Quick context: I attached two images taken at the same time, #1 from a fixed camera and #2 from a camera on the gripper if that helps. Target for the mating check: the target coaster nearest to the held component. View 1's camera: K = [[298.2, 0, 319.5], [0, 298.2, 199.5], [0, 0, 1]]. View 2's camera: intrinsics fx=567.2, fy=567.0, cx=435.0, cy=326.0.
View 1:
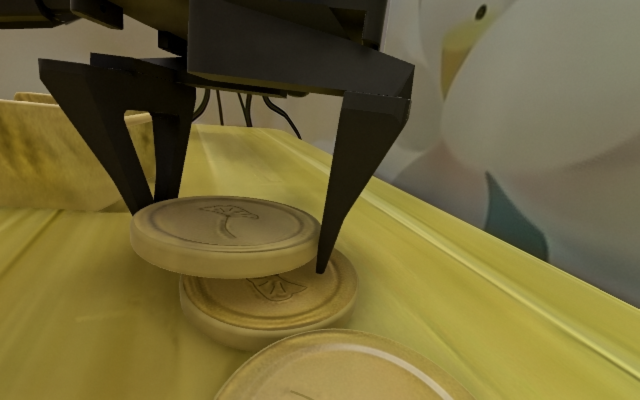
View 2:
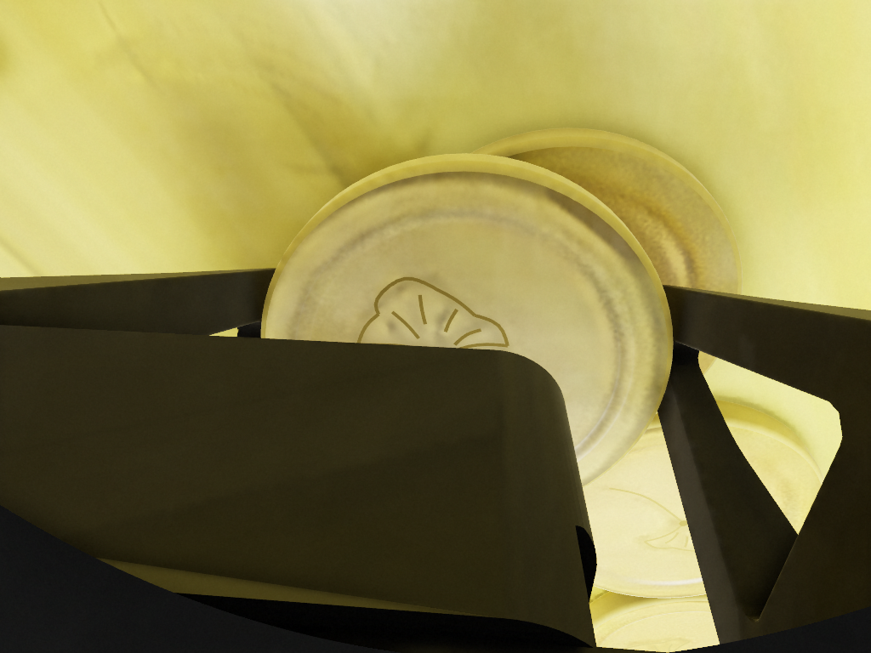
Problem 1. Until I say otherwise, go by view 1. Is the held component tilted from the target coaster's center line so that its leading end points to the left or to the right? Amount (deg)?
Left, 3 degrees
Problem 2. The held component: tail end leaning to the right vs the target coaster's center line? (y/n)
Yes
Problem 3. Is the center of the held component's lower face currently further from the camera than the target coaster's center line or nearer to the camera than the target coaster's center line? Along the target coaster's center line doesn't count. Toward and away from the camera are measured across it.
Further
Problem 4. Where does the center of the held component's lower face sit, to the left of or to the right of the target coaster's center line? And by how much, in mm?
Left, 18.7 mm
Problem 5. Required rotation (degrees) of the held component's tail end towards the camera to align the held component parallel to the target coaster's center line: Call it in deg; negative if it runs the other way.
6
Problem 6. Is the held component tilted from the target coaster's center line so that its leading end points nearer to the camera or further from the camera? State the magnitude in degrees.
Nearer, 6 degrees
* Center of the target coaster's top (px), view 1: [274, 268]
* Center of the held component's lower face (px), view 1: [233, 236]
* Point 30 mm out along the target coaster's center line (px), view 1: [278, 207]
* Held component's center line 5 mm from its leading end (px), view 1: [234, 225]
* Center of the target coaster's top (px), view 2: [553, 318]
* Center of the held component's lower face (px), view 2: [462, 348]
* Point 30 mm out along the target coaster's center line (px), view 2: [568, 410]
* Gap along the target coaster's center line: 12.8 mm
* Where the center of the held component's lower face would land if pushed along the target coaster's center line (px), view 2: [465, 314]
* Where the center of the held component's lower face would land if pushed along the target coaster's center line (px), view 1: [233, 260]
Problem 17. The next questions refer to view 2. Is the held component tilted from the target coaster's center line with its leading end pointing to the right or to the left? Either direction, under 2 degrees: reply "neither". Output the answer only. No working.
neither
